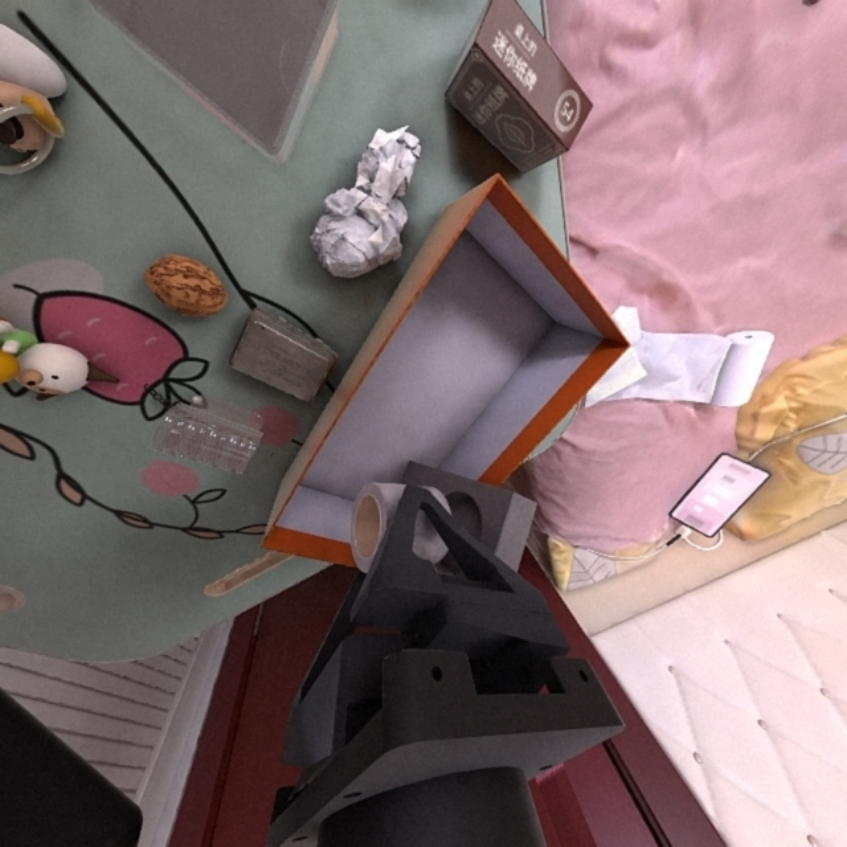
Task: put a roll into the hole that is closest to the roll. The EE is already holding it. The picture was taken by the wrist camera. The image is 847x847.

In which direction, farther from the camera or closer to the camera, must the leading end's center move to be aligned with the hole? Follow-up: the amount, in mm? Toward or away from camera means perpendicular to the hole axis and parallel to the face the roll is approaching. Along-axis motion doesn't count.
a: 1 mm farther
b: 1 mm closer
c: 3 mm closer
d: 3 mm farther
c
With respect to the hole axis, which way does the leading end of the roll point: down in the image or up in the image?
up
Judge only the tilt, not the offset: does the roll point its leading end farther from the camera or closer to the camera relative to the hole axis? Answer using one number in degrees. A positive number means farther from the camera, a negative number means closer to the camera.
2
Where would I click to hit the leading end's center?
[428, 523]
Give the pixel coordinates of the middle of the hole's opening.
[451, 530]
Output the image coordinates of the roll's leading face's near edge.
[453, 530]
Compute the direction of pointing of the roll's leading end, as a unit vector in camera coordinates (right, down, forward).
[0.80, 0.19, 0.56]
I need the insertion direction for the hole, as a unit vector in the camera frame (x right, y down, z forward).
[0.78, 0.42, 0.47]
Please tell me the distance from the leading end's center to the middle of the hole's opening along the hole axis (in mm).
17
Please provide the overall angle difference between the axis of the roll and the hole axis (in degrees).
14
